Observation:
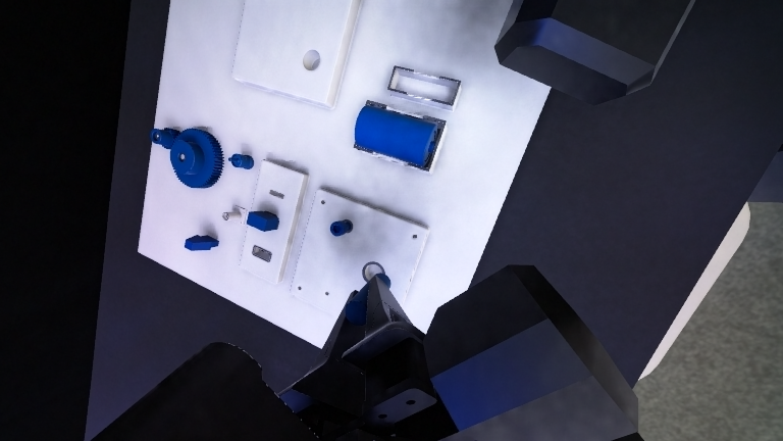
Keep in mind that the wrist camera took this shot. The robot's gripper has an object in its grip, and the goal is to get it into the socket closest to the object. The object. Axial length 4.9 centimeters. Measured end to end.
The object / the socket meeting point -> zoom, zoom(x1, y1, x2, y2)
zoom(320, 240, 430, 350)
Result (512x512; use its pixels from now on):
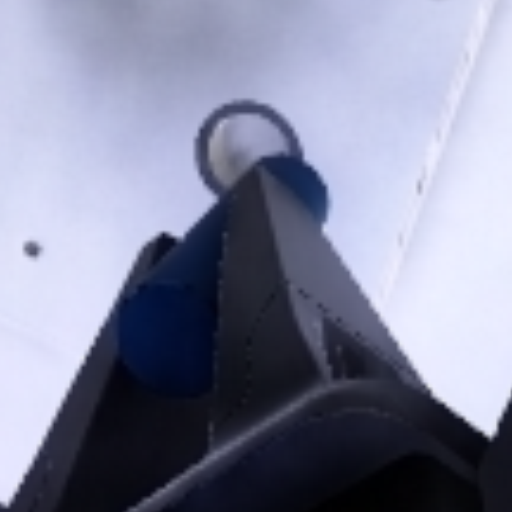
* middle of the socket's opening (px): (248, 156)
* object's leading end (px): (284, 198)
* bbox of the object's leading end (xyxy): [240, 152, 330, 244]
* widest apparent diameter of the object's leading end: 96 px
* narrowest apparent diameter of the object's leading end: 85 px
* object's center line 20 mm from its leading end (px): (246, 247)
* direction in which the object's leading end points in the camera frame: [0.25, -0.12, 0.96]
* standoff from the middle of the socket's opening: 24 mm
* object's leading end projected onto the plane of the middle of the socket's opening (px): (321, 155)
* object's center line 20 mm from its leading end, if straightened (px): (246, 244)

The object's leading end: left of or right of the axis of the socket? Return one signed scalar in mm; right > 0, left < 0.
15

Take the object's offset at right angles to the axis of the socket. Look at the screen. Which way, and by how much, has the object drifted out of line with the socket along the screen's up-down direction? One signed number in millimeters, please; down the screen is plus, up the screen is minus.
-2 mm
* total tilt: 1 deg
